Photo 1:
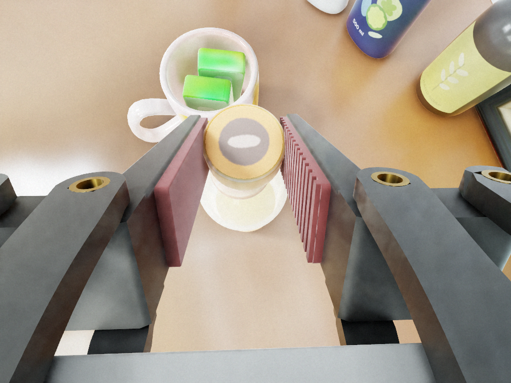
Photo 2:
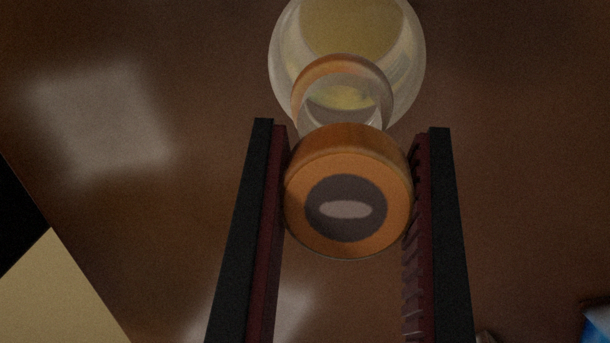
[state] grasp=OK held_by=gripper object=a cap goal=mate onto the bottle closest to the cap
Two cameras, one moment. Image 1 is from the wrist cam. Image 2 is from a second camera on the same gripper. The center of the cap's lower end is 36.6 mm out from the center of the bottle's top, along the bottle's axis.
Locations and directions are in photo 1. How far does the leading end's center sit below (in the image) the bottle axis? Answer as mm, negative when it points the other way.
3.0

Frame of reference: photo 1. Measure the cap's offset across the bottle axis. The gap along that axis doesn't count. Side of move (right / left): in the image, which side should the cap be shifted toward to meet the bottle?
Left

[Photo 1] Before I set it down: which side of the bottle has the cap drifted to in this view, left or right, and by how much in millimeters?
Right, 3.4 millimeters

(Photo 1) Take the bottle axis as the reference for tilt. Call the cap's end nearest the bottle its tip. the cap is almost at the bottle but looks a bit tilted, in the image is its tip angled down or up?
its tip is angled down.

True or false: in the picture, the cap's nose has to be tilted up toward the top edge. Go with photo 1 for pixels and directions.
True
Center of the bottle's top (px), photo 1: (240, 167)
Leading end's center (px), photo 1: (244, 153)
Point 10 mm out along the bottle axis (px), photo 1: (239, 162)
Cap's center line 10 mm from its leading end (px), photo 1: (244, 144)
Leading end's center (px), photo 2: (346, 179)
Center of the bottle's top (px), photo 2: (340, 111)
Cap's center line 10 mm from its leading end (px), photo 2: (345, 200)
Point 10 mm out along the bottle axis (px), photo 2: (339, 124)
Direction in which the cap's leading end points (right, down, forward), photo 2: [0.10, -0.49, 0.87]
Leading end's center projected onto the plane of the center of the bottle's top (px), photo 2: (349, 120)
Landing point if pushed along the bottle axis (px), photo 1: (246, 172)

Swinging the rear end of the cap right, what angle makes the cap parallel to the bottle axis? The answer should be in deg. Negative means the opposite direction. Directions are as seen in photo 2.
-1
